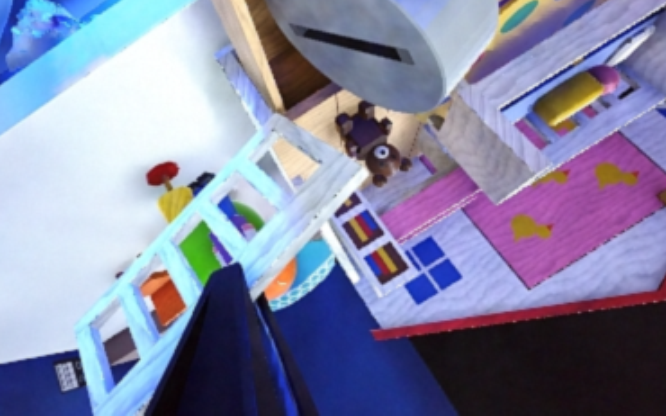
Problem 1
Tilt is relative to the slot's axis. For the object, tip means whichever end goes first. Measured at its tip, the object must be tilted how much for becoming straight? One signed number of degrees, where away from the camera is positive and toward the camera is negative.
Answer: +3°
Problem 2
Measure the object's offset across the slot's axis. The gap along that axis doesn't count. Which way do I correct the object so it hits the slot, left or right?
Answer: left
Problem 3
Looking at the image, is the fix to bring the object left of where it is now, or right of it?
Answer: The fix is to bring it left.
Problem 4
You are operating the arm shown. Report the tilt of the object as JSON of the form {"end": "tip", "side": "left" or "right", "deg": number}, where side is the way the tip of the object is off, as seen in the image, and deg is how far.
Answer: {"end": "tip", "side": "right", "deg": 3}
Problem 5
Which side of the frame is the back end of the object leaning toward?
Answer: Left
